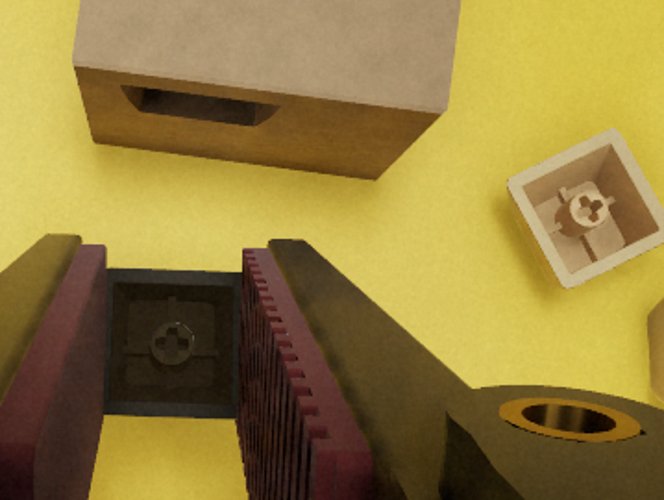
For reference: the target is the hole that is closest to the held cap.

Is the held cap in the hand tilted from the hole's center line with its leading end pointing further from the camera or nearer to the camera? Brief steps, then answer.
If it were straight, the held cap would be seen about 84° from end-on
It's seen about 73° from end-on
Its rear end leans 84 - 73 = 11° nearer to the camera, so its leading end points further from the camera
=> Further
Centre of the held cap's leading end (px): [173, 279]
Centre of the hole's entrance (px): [198, 107]
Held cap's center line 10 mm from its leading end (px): [170, 357]
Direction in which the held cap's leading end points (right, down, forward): [0.03, -0.97, 0.24]
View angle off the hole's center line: 75°
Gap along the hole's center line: 21.9 mm
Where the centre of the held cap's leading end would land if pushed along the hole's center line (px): [196, 107]
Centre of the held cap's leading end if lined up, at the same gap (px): [175, 279]
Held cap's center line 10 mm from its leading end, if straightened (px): [162, 358]
